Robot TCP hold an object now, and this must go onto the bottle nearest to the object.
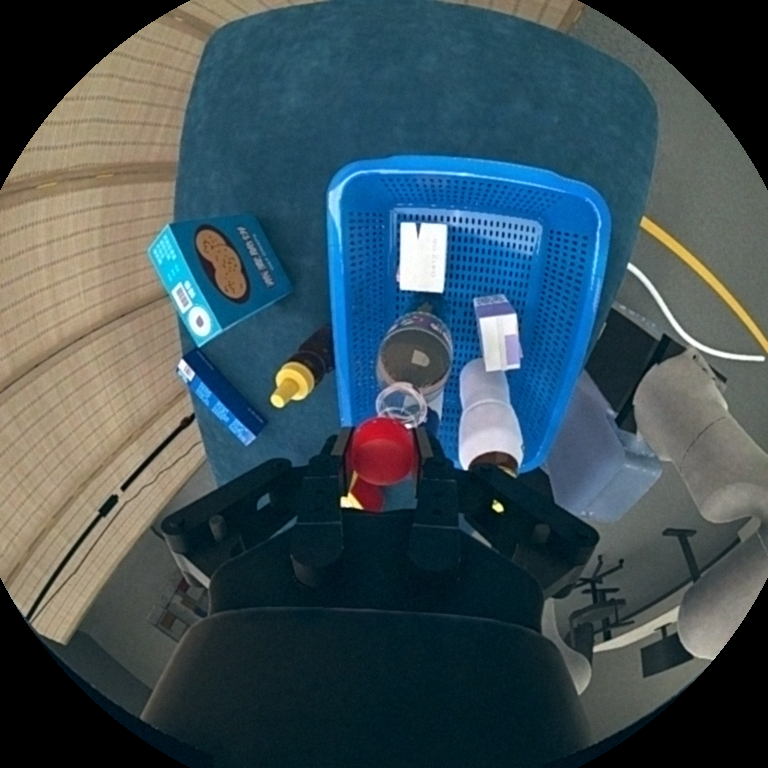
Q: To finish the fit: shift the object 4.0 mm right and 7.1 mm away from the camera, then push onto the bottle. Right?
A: Not yet. Tilt the object's rear end 9.3° left and 11.7° away from the camera, pivoting on its leading end. Then make that move, and slide it straight on.
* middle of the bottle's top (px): [396, 424]
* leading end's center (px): [383, 443]
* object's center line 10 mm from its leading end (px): [382, 454]
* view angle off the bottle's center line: 39.8°
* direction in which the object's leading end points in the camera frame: [0.01, -0.37, 0.93]
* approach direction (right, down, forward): [0.21, -0.50, 0.84]
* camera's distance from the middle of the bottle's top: 17.7 cm
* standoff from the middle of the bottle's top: 26.1 mm
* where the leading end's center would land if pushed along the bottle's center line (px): [392, 413]
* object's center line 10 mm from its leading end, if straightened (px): [378, 456]
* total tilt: 14.9°
